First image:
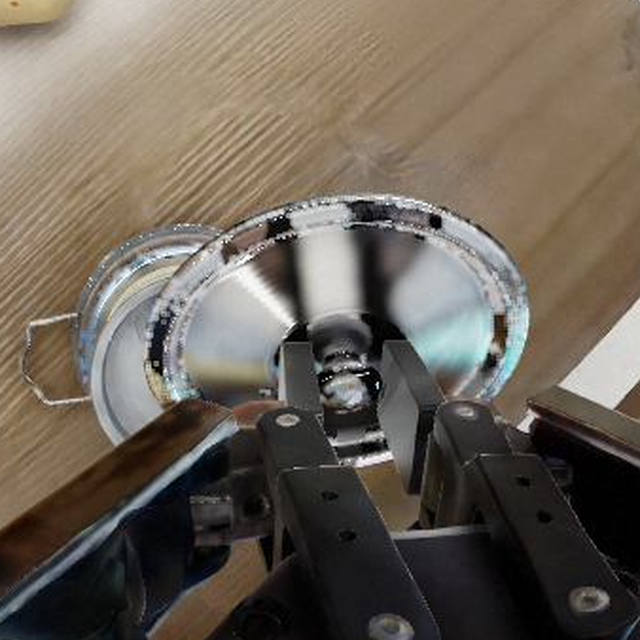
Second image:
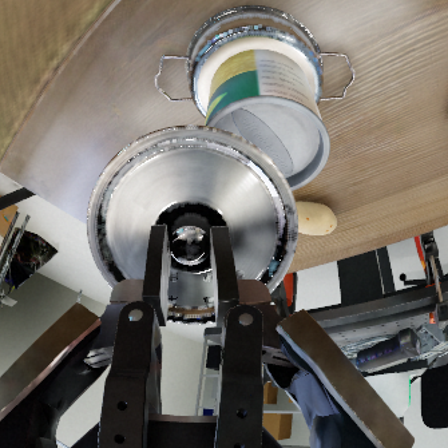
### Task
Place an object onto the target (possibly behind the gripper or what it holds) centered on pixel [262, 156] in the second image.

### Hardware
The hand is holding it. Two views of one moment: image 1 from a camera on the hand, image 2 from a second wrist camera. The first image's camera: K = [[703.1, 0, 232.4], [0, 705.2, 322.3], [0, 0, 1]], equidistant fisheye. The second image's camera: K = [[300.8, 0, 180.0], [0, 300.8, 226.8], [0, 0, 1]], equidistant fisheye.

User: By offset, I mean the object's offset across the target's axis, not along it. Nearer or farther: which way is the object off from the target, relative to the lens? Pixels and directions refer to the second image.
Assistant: Farther
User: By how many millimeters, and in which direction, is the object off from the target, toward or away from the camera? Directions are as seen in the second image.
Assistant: 13.3 mm away from the camera
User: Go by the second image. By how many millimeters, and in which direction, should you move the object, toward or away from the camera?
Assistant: 13.3 mm toward the camera
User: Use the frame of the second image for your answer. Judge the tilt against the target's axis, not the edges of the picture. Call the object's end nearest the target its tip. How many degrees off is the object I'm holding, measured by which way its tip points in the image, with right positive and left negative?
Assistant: -5°
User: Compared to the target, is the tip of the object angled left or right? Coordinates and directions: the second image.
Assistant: Left.
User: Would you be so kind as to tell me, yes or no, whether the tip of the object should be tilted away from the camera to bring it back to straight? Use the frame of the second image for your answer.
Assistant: No
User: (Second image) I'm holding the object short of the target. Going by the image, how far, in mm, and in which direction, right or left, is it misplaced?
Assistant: 31.7 mm, left
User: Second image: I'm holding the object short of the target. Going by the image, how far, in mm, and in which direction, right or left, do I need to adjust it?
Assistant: 31.7 mm, right
